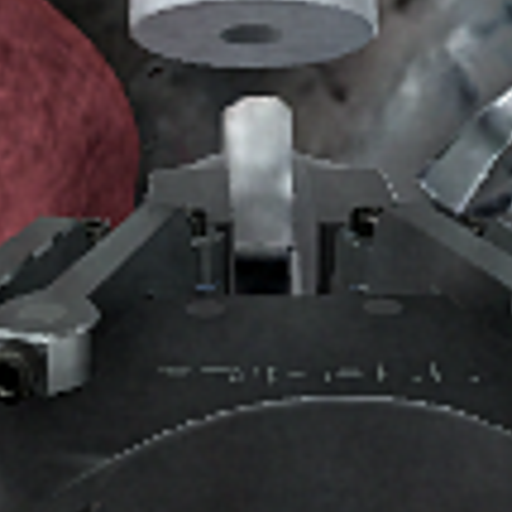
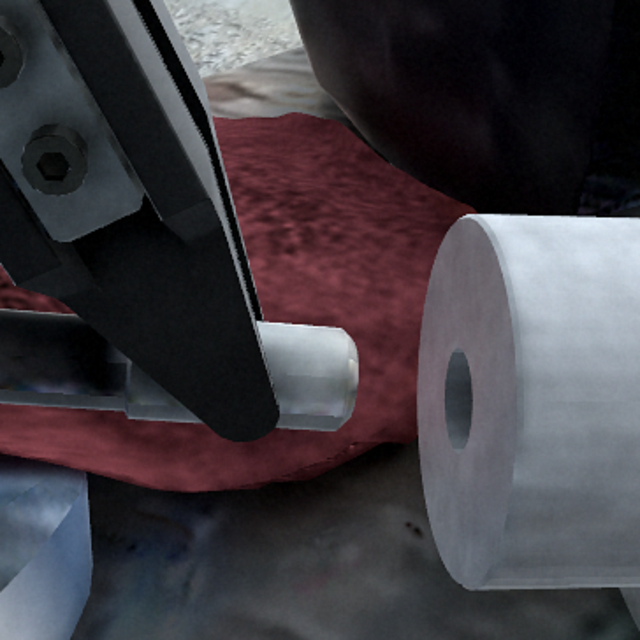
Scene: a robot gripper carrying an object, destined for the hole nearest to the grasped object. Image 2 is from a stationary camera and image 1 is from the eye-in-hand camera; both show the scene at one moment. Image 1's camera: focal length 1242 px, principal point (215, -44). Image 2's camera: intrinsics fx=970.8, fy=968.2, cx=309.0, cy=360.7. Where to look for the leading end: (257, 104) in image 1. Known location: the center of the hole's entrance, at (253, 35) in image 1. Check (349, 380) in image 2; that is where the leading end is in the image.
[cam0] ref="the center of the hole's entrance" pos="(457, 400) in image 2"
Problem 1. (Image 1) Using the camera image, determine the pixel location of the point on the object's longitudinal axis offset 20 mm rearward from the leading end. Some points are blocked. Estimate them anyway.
(259, 210)
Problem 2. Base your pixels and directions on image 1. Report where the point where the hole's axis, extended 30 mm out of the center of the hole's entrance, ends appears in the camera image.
(254, 190)
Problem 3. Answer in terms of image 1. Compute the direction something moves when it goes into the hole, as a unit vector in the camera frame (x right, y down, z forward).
[0.00, -0.94, 0.35]
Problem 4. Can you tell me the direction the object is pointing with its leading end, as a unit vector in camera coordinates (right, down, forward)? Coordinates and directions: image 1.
[-0.01, -0.91, 0.42]
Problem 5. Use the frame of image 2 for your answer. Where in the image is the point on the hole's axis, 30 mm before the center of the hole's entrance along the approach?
(224, 399)
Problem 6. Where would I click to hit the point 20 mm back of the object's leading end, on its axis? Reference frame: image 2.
(189, 369)
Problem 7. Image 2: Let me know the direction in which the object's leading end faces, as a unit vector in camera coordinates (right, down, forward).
[0.98, 0.07, 0.16]
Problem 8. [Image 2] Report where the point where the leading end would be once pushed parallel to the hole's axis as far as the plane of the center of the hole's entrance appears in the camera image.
(462, 381)
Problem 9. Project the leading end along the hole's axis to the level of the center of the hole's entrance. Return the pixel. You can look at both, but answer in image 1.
(256, 30)
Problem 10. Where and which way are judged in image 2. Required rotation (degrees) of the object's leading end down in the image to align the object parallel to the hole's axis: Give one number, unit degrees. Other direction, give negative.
-4
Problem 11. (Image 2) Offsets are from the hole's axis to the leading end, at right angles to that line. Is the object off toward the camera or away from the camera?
toward the camera
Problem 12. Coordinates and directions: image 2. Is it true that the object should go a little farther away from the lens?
Yes
